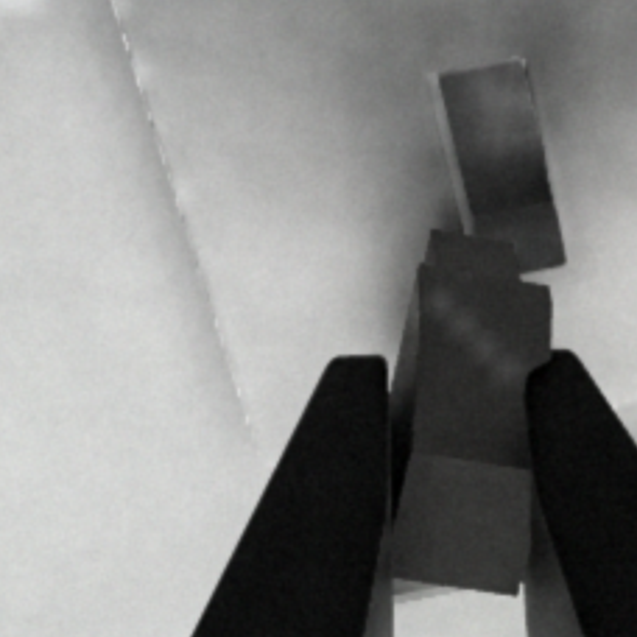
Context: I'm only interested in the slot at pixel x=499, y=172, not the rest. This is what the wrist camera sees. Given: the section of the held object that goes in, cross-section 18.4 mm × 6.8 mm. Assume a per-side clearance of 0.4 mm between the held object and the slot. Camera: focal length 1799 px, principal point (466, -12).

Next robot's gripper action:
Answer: Swing the held object's rear end 7.7° further from the camera, pivoting on its leading end. Roll it 24.1° anticlockwise, as seen from its rear end. Move the held object 5.1 mm to the right and 12.4 mm nearer to the camera. Then slide it straight in.
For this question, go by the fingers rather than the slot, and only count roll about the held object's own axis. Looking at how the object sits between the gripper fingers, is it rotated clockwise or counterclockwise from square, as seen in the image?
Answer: Clockwise
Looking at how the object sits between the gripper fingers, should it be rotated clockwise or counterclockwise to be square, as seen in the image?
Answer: Counterclockwise
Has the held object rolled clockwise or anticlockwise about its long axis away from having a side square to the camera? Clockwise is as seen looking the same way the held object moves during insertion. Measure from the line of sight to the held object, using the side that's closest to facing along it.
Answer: clockwise
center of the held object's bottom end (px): (449, 339)
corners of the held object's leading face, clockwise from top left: (431, 228), (515, 243), (466, 445), (384, 432)
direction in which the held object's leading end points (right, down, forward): [-0.05, -0.30, 0.95]
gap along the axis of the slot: 4.2 mm
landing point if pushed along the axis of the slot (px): (447, 309)
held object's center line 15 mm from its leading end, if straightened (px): (457, 463)
